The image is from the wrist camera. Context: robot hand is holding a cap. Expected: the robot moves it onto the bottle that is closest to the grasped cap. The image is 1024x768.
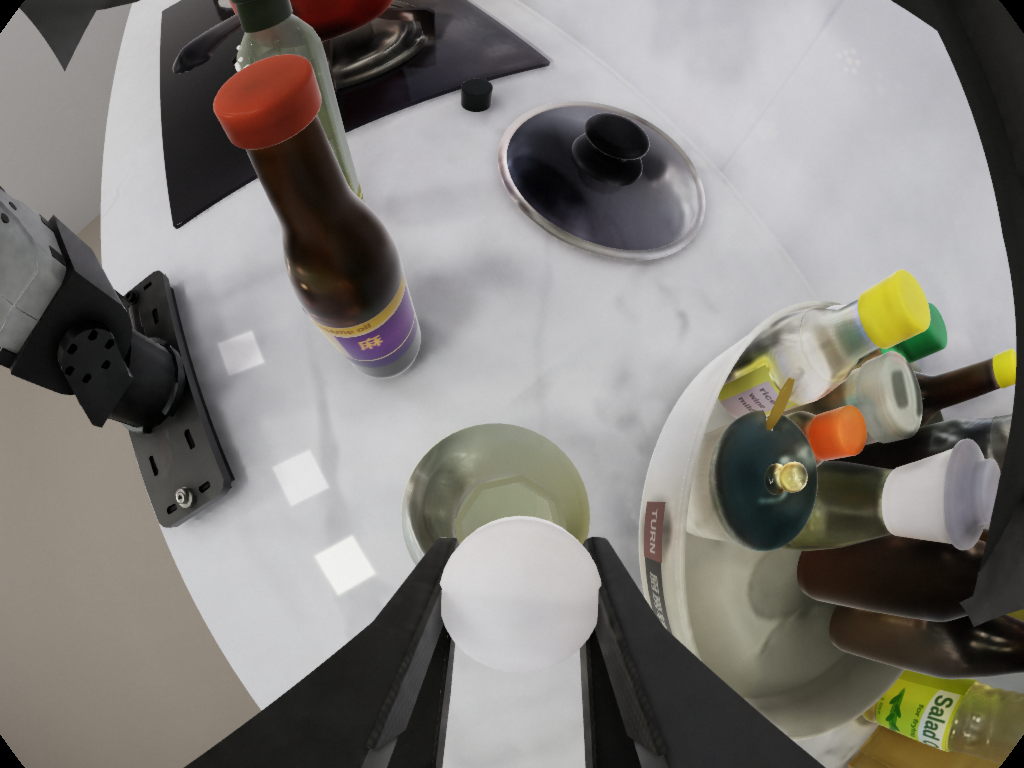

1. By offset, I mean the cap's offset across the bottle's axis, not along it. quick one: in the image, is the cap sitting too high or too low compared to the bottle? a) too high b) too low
b

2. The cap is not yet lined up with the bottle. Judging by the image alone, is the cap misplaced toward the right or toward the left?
Toward the right

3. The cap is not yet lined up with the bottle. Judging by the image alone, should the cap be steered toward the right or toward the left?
Toward the left

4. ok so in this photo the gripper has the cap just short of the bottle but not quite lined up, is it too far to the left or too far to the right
too far to the right

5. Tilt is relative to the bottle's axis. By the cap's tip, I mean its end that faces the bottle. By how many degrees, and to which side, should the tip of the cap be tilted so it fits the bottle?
6° to the left
